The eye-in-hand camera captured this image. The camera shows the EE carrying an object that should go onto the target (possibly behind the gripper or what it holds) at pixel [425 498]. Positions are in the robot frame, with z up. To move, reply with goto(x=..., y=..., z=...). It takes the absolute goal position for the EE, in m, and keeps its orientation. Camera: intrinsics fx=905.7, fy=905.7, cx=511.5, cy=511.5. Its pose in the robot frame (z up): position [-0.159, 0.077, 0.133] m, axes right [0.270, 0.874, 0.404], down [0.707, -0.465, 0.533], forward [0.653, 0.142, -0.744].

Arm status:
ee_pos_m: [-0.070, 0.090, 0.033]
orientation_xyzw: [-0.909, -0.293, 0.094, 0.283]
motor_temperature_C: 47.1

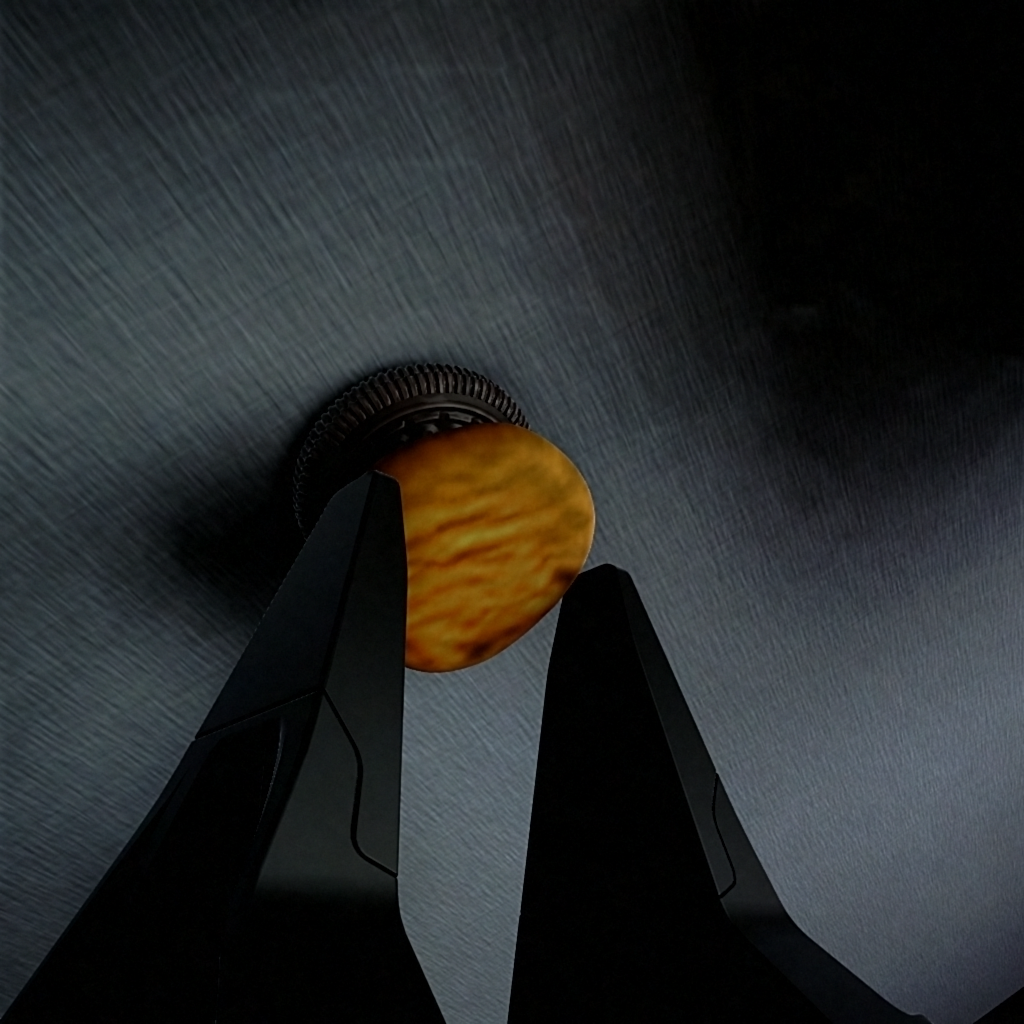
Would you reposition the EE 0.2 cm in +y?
goto(x=-0.070, y=0.092, z=0.033)

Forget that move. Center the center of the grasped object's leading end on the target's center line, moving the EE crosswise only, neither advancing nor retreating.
goto(x=-0.067, y=0.090, z=0.033)
